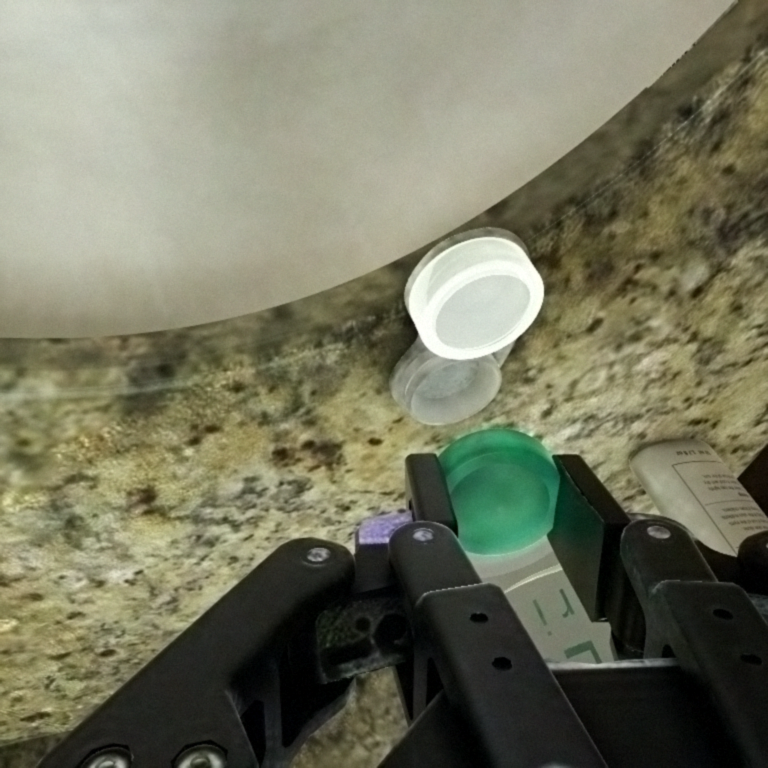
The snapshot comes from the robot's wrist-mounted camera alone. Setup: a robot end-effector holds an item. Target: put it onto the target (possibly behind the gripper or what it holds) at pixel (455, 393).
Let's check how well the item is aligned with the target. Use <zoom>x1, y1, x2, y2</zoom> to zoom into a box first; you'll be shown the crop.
<zoom>350, 310, 670, 630</zoom>
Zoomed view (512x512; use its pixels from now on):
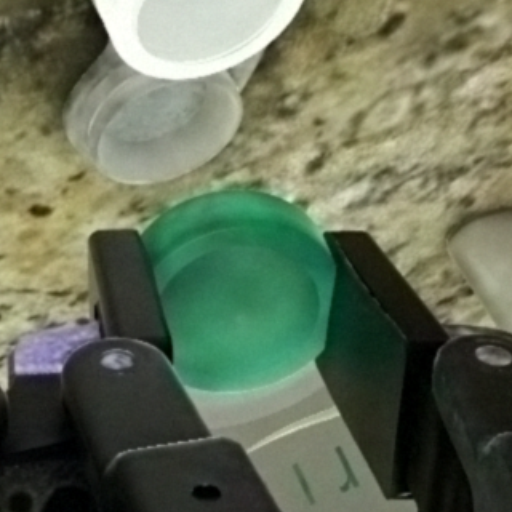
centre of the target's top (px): [168, 133]
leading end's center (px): [226, 275]
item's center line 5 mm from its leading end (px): [232, 296]
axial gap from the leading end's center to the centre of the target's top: 0.0291 m
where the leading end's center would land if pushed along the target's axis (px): [160, 132]
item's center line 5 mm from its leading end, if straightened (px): [239, 303]
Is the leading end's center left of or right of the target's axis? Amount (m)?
0.0012 m left
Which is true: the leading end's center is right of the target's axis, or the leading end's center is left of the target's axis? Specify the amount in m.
0.0012 m left
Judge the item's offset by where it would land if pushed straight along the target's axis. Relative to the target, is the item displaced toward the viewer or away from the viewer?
Toward the viewer
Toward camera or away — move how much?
1.4 mm away from the camera.
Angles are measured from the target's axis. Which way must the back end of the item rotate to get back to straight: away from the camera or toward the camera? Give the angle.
Away from the camera, 24.9°
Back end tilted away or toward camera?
toward
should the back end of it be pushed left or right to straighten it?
right
